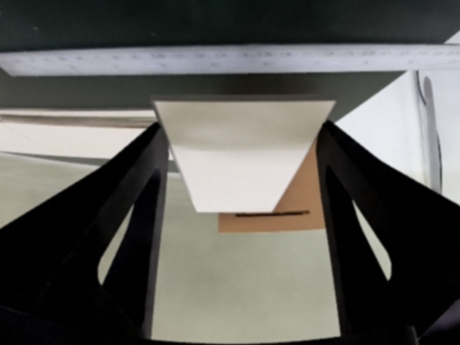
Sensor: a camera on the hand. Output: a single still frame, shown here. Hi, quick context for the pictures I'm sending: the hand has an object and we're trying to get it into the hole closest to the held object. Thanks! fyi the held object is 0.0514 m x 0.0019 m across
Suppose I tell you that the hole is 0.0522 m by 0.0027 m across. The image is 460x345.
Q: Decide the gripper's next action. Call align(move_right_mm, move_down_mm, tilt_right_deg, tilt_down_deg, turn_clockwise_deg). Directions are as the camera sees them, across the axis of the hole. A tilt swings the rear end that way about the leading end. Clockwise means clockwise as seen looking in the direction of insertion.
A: align(26.7, 1.7, -1, 7, 0)
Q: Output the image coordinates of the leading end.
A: (234, 211)
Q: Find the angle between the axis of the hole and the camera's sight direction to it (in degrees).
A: 7°
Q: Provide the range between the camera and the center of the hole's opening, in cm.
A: 25.4 cm
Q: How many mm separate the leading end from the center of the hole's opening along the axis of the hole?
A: Unclear when looking along the axis: about 0 to 15 mm. A look from the side would help.
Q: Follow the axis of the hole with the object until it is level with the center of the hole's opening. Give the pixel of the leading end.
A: (234, 211)
